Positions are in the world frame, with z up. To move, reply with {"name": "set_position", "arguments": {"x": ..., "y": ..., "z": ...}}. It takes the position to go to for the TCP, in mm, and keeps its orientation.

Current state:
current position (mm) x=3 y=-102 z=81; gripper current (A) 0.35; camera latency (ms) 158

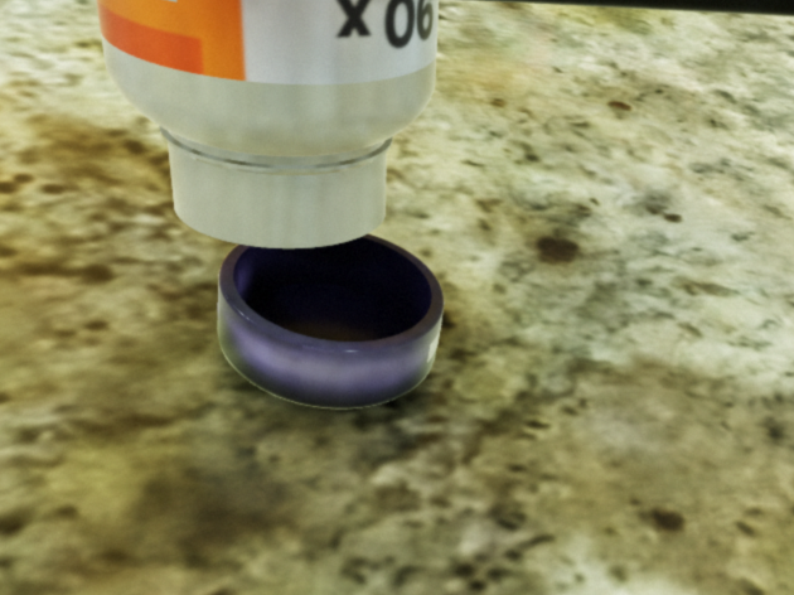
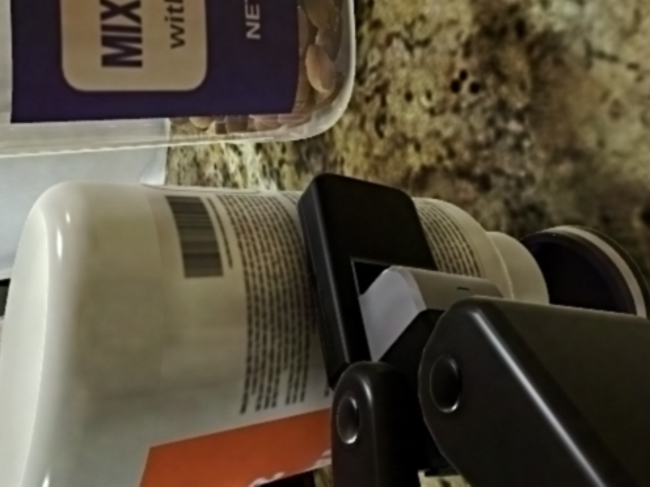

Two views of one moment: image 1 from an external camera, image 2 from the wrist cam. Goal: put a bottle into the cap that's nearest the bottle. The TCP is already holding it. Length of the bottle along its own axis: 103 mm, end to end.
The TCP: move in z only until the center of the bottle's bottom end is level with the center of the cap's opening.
{"name": "set_position", "arguments": {"x": 3, "y": -102, "z": 67}}
